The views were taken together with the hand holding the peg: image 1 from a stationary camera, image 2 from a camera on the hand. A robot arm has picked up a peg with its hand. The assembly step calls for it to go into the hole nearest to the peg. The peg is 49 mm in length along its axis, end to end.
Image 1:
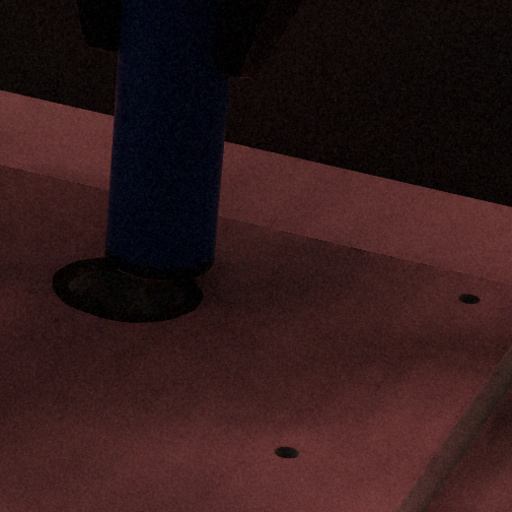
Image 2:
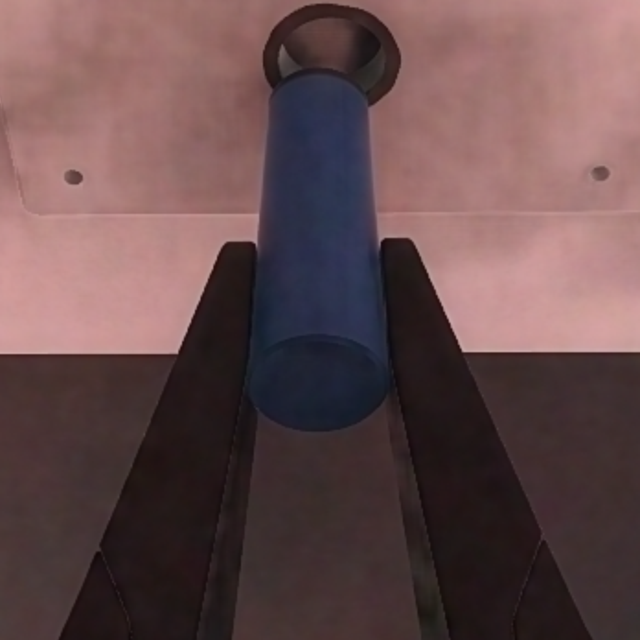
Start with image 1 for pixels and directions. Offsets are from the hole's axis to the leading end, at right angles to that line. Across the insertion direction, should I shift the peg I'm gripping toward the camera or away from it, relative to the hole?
I should shift it toward the camera.

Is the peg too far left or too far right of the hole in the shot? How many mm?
Right, 4 mm

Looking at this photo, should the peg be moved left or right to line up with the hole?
It should be moved left.
